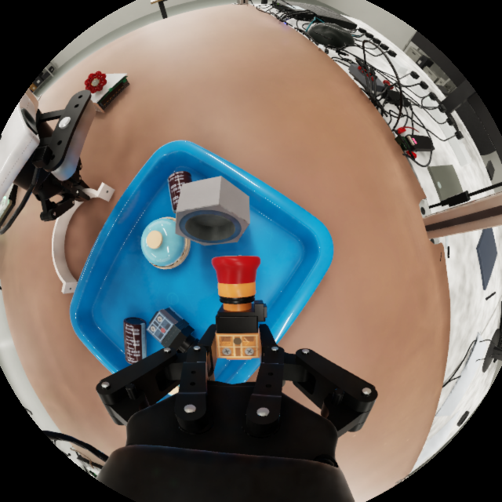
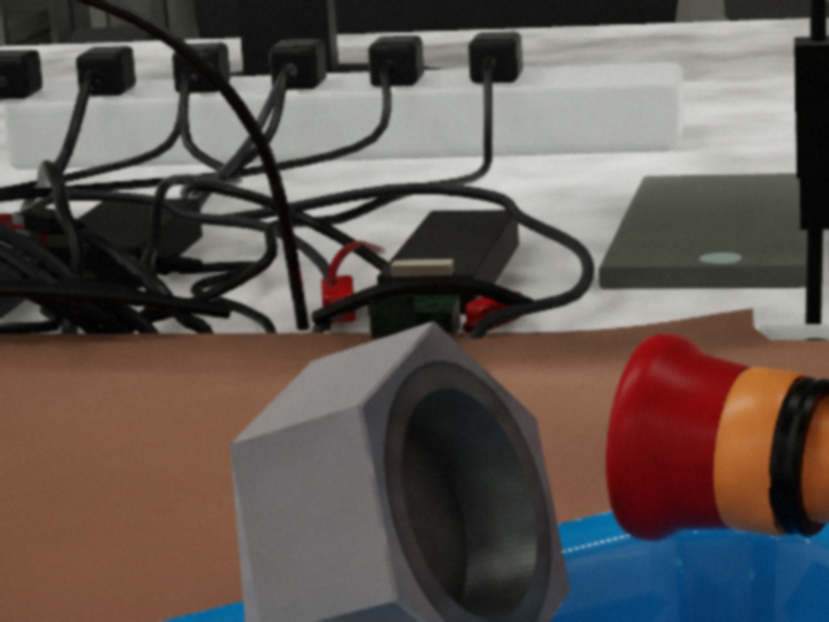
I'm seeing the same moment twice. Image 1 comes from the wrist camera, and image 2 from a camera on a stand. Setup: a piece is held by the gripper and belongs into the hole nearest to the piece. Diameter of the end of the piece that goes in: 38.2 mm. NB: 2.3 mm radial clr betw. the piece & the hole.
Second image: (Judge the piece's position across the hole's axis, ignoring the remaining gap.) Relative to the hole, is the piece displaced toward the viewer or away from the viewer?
Away from the viewer

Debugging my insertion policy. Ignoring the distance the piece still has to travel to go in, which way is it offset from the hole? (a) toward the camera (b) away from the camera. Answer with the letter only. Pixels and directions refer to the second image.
b

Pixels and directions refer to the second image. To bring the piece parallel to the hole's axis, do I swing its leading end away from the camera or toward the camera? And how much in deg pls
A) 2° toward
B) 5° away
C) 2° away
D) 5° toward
B

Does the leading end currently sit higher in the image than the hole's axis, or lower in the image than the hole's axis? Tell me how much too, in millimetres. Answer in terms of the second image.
Higher, 4 mm

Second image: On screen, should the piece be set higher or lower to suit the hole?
lower

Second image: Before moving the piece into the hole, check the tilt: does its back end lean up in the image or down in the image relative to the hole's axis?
Down
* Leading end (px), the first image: x=235, y=255
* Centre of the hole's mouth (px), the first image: x=210, y=228
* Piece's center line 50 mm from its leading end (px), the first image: x=237, y=318
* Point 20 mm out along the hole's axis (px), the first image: x=208, y=250
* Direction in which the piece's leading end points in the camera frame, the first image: [-0.02, -1.00, 0.05]
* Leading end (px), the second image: x=637, y=434
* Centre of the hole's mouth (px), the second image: x=471, y=502
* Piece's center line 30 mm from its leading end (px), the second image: x=793, y=455
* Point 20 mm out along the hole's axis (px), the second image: x=564, y=476
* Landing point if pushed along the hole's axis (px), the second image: x=523, y=466
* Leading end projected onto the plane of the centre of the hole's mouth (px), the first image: x=236, y=228
